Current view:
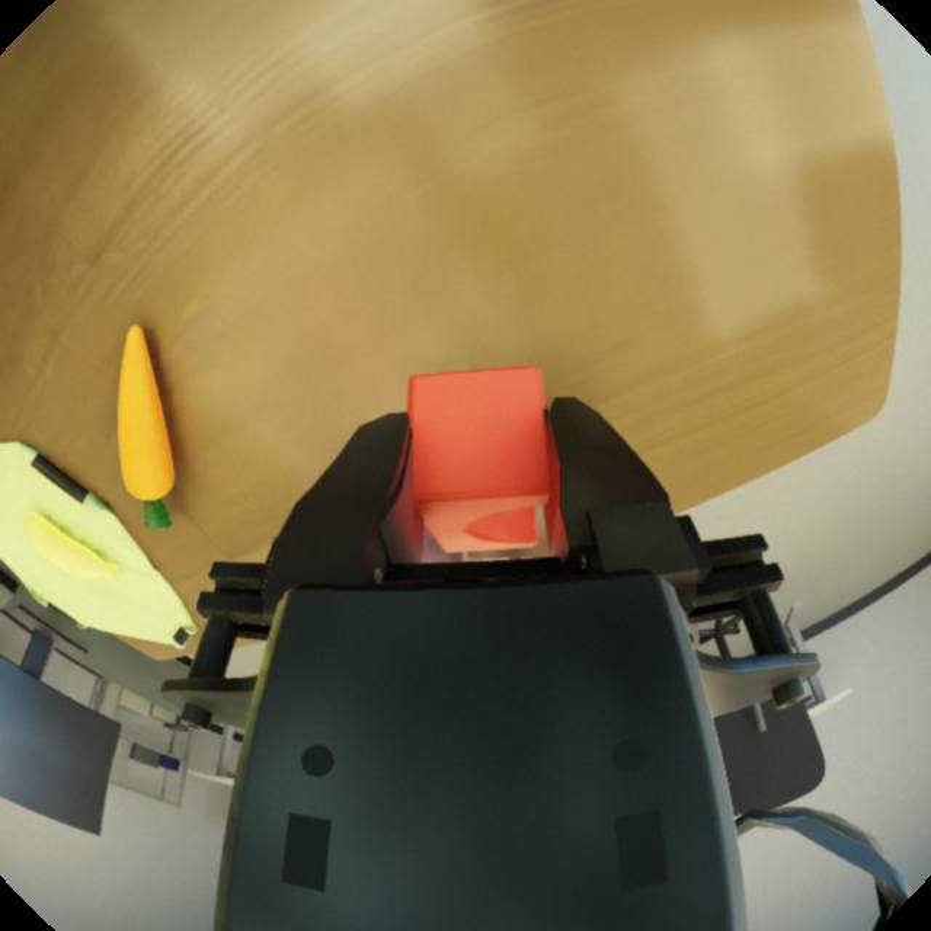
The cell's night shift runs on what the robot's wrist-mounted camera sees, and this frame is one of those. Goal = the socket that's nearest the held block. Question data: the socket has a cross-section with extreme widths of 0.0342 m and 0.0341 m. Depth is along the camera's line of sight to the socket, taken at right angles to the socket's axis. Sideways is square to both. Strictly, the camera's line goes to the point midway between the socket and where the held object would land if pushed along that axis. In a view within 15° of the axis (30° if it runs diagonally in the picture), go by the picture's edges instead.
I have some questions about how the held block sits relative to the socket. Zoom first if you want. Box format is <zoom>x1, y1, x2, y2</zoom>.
<zoom>340, 300, 610, 570</zoom>
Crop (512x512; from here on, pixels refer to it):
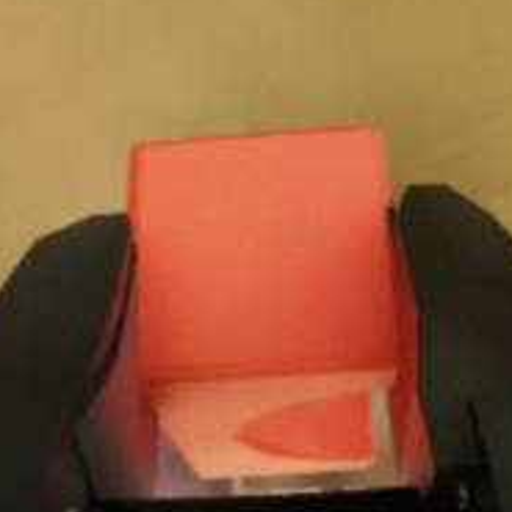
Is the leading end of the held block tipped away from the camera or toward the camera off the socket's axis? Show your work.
Leading end at [280, 391]
50 mm back along its center line: [258, 274]
If it were straight, that would be at [321, 255]
The difference has a component of 38.6 px toward the camera
At about 7.47 px/mm, that's 38.6 / 7.47 = 5.2 mm
Its rear end leans asin(5.2 / 50) = 6° that way, so its leading end points away from the camera
=> Away
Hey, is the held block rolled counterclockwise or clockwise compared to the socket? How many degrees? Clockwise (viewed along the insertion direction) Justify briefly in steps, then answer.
Across its leading end, its midline runs from [195, 396] to [365, 385]
Matched to the socket, that would run from [195, 395] to [365, 386]
So it's rolled about 1° counterclockwise
=> Counterclockwise, 1°
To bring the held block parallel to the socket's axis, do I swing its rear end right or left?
Right
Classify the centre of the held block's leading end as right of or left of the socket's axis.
Left
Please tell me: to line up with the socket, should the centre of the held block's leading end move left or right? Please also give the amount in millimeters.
Right, 9.2 mm
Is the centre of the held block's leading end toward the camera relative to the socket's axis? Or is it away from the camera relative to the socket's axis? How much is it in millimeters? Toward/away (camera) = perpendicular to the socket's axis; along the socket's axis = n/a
Toward, 5.3 mm
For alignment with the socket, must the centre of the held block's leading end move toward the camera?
No
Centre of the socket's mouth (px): [332, 399]
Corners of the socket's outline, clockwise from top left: [237, 315], [411, 315], [429, 485], [242, 490]
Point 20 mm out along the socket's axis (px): [351, 360]
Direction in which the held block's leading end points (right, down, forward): [0.10, 0.36, 0.93]
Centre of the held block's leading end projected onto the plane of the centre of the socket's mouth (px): [275, 405]
